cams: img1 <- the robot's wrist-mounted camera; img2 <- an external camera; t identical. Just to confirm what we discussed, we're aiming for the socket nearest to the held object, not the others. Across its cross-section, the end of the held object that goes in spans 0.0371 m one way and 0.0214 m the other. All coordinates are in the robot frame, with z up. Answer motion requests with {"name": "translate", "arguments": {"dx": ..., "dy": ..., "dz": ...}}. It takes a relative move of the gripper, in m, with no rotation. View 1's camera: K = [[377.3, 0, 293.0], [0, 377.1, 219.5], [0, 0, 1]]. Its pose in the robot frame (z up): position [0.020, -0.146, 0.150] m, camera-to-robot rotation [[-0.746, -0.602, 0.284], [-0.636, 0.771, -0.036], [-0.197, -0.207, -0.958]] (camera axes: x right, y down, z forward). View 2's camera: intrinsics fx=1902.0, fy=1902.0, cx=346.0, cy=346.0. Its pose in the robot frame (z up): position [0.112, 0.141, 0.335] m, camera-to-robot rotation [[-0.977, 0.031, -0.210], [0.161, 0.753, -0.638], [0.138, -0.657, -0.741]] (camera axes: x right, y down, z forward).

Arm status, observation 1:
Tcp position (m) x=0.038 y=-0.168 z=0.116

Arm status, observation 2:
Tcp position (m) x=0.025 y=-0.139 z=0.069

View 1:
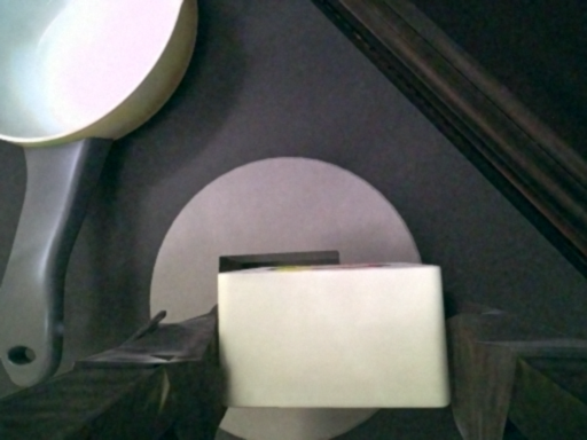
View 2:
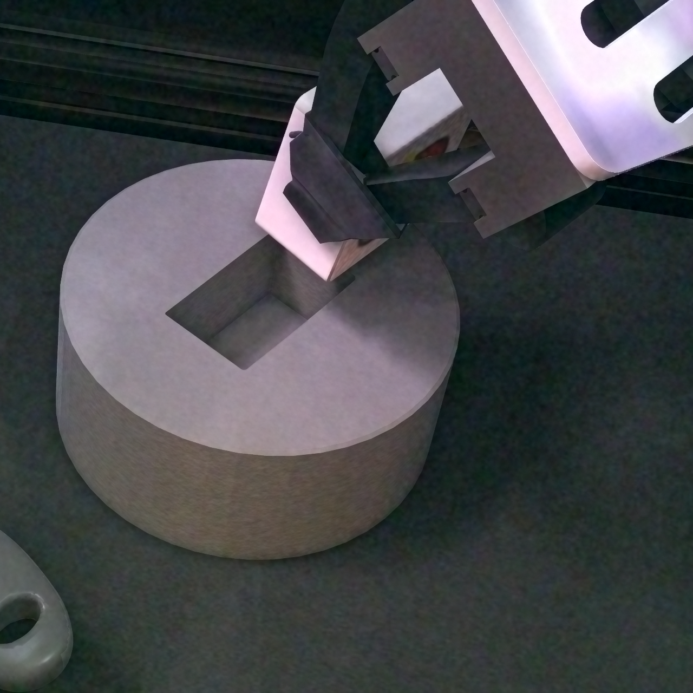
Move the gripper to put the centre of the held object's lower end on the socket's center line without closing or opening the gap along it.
{"name": "translate", "arguments": {"dx": 0.017, "dy": 0.008, "dz": 0.000}}

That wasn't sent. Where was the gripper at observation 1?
x=0.038 y=-0.168 z=0.116
